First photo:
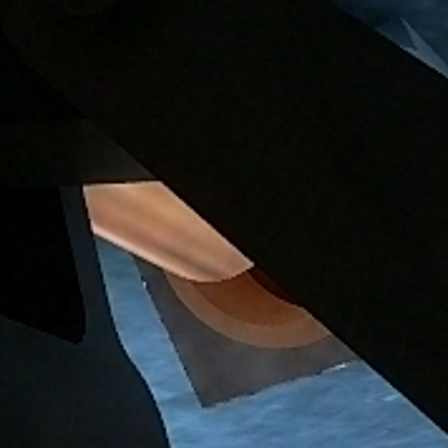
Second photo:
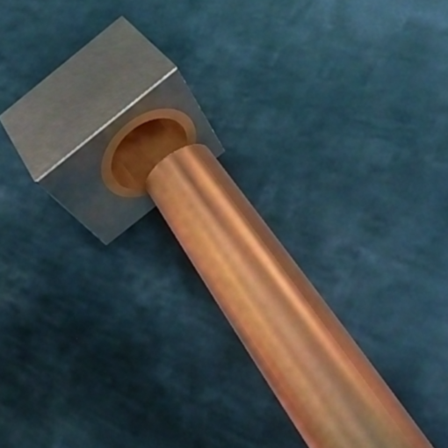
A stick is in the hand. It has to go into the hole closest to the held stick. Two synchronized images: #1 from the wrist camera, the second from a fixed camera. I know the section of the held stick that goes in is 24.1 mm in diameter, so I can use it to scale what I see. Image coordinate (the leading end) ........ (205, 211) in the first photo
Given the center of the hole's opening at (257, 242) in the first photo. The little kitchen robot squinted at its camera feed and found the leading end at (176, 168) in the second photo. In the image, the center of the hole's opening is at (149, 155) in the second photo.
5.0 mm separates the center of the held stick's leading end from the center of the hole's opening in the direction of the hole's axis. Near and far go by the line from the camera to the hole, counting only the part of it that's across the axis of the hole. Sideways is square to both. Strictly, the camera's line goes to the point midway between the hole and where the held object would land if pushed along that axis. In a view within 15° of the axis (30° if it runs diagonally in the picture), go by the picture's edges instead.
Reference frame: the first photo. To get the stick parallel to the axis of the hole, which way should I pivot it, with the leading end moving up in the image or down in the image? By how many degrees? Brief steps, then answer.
Leading end at (205, 211)
10 mm back along its center line: (181, 196)
If it were straight, that would be at (184, 214)
The difference has a component of 17.7 px up in the image
At about 6.47 px/mm, that's 17.7 / 6.47 = 2.7 mm
Its rear end leans asin(2.7 / 10) = 16° that way, so its leading end points down in the image
Final answer: up, 16°

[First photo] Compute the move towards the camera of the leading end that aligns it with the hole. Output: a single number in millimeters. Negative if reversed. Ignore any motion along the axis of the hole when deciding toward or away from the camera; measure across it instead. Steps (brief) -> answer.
The first photo: leading end at (205, 211), hole at (257, 242)
The second photo: leading end at (176, 168), hole at (149, 155)
Let g be the gap along the axis, d the offset away from the first photo's camera, and s the offset downward in the first photo
s ≈ -6.0 mm
In the first photo it looks 6.4 mm out along the axis: 0.29 g + 0.96 d + 0.04 s = 6.4
In the second photo it looks 8.5 mm out along the axis: 0.74 g + 0.16 d - 0.65 s = 8.5
Solving: g = 5.1 mm, d = 5.4 mm
Final answer: 5.4
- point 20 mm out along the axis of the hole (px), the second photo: (182, 194)
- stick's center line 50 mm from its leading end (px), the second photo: (269, 303)
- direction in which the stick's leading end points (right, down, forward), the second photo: [-0.48, -0.76, 0.43]
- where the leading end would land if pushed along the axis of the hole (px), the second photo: (168, 158)
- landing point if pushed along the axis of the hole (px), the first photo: (214, 210)
